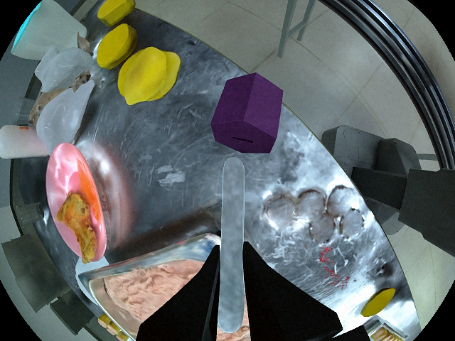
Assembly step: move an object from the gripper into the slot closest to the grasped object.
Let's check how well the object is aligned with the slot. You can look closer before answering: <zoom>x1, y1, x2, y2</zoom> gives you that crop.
<zoom>150, 90, 300, 240</zoom>
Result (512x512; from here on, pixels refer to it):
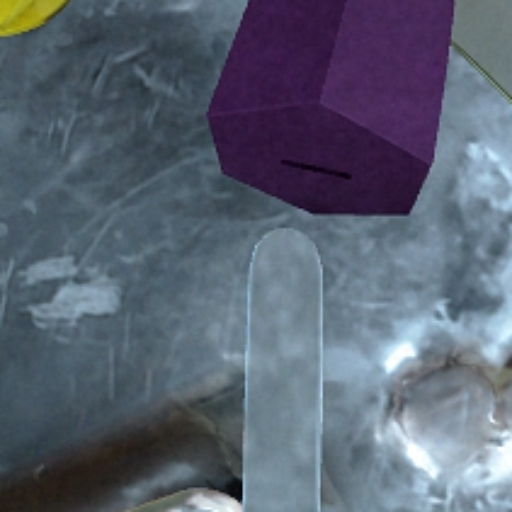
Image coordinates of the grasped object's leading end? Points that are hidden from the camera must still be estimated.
[286, 228]
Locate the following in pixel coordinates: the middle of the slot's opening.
[315, 169]
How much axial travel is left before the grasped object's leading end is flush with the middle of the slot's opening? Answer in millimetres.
17.2 mm
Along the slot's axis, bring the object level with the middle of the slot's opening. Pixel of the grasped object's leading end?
[304, 161]
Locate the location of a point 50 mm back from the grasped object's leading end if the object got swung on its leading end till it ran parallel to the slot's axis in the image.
[225, 454]
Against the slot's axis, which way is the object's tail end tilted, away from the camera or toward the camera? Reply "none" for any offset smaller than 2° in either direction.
toward
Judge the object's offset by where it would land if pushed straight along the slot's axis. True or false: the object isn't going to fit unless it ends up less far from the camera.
False
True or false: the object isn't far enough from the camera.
True
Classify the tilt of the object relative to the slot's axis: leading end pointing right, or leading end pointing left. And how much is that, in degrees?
left, 13°
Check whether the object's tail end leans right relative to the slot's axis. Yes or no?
yes
